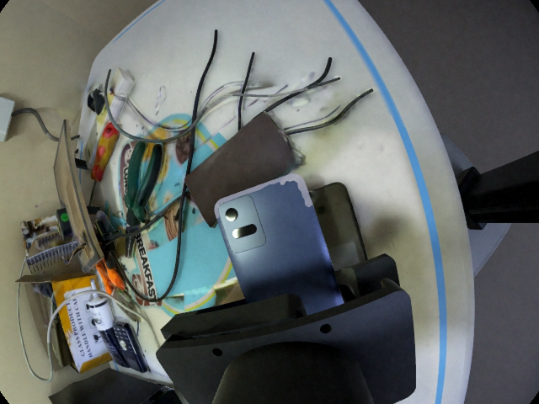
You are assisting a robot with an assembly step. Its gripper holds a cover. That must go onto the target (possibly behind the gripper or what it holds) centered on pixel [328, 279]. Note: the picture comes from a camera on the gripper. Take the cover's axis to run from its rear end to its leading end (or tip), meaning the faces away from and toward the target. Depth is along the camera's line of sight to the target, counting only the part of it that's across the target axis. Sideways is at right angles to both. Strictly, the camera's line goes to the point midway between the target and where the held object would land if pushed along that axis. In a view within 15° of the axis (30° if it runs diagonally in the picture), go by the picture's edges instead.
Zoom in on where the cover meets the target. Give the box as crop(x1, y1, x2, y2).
crop(180, 110, 470, 400)
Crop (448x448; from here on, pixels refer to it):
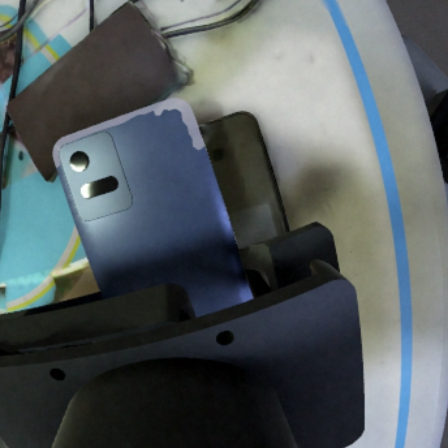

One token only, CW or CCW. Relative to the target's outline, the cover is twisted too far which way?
CCW

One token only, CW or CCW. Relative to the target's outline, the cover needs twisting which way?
CW

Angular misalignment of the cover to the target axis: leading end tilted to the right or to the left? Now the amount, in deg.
12° left

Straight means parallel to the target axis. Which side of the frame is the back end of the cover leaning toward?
Right

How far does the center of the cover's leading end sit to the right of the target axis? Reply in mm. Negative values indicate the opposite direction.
-25.1

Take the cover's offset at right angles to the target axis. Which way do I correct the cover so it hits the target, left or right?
right

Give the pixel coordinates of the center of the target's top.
(229, 261)

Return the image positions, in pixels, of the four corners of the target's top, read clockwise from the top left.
(129, 146), (253, 104), (319, 363), (199, 388)

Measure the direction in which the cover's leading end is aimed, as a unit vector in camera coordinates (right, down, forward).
[0.12, 0.04, 0.99]

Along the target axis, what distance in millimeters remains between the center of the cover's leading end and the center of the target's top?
Can't tell exactly from this far: roughly 27 to 49 mm. A closer look would settle it.

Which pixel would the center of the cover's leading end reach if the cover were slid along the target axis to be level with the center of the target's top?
(185, 257)

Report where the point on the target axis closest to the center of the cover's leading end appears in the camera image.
(224, 282)
